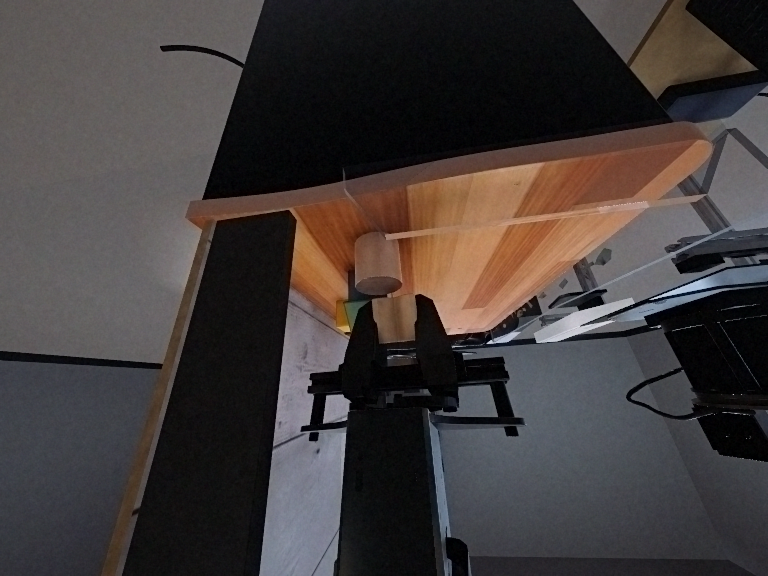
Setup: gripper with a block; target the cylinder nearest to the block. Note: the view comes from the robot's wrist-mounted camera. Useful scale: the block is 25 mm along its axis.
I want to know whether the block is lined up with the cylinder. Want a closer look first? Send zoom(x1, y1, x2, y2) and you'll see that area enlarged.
zoom(320, 260, 450, 390)
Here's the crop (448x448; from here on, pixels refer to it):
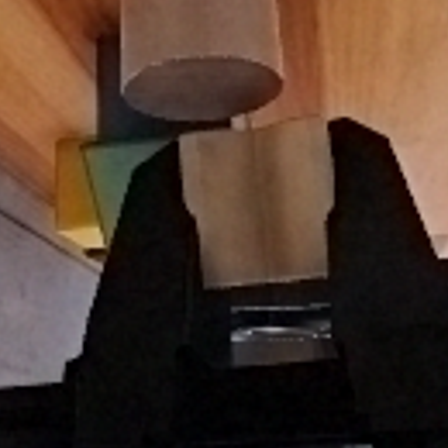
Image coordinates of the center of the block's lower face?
[260, 135]
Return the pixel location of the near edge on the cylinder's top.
[198, 57]
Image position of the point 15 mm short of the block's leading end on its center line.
[270, 221]
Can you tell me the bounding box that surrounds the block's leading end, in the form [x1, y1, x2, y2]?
[174, 112, 335, 154]
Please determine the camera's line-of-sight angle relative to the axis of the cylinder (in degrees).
67
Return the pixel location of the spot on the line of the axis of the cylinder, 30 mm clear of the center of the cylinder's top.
[212, 261]
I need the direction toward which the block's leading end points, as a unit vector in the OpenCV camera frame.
[-0.10, -0.97, 0.23]
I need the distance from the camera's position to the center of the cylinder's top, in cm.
14.3 cm
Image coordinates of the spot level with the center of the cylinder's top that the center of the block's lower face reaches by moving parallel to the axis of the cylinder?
[256, 91]
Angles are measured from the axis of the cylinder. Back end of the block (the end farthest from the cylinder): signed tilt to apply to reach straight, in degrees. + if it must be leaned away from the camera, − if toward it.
-10°
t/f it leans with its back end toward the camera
false
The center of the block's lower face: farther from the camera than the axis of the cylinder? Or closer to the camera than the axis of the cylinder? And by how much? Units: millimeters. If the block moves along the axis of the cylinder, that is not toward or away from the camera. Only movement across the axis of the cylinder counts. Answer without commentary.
1.5 mm farther
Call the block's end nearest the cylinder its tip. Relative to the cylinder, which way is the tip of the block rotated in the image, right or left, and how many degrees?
Left, 2 degrees
